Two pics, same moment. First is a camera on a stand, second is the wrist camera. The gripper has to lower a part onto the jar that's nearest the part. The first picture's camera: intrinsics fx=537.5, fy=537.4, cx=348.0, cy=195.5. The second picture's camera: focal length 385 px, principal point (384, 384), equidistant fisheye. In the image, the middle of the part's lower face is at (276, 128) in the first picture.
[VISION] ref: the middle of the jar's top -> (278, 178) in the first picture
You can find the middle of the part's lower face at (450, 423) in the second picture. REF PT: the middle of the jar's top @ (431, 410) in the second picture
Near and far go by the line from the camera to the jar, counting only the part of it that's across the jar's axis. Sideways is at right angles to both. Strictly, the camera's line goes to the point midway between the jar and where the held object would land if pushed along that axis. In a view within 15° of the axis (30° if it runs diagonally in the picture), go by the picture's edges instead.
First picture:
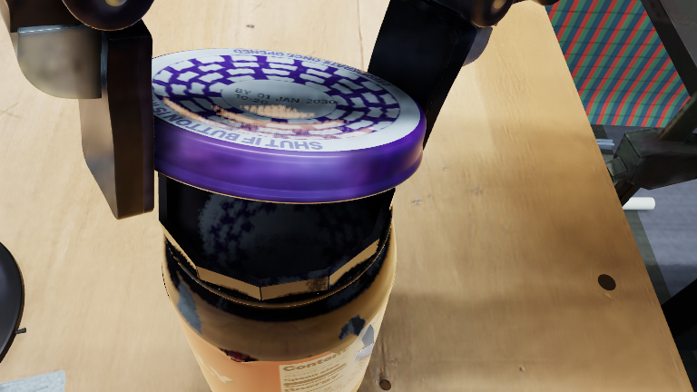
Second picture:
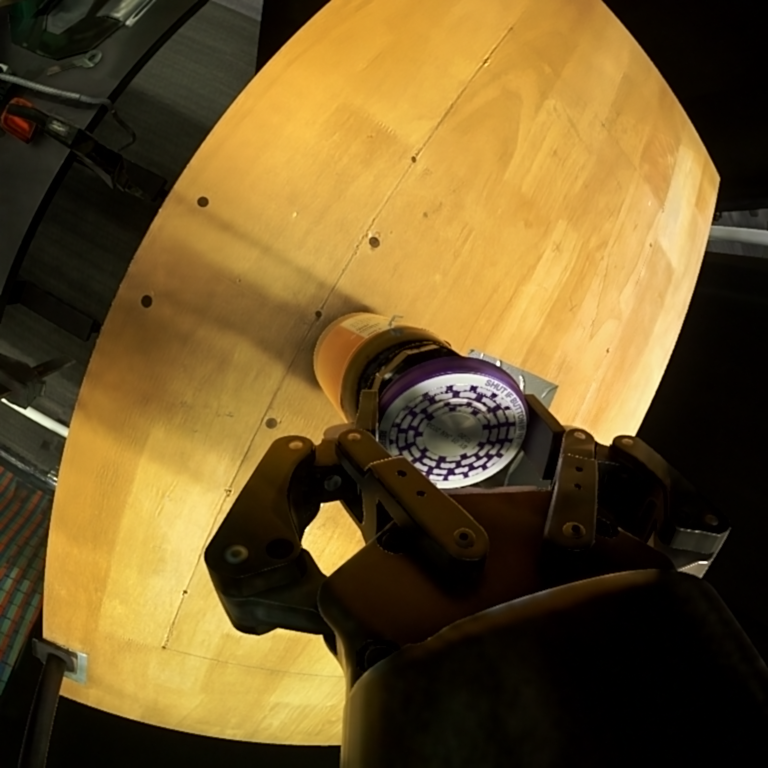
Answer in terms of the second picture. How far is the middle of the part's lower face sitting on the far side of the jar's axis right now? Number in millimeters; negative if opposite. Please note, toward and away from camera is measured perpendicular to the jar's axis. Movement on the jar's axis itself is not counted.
-0.3
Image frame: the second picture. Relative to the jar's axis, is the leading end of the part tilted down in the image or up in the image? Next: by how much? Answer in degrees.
up, 26°
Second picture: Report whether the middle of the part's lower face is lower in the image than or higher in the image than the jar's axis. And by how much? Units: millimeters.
higher, 0.2 mm
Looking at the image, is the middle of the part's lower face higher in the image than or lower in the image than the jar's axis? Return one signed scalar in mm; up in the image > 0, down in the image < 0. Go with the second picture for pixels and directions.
0.2
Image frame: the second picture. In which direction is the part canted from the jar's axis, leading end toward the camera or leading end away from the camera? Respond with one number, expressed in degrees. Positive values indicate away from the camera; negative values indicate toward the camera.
4
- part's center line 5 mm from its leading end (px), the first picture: (278, 108)
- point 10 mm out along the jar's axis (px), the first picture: (276, 153)
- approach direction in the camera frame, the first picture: [-0.07, 0.57, 0.82]
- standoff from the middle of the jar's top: 19.1 mm
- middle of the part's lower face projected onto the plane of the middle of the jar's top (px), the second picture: (430, 410)
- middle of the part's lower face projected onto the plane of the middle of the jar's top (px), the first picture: (279, 179)
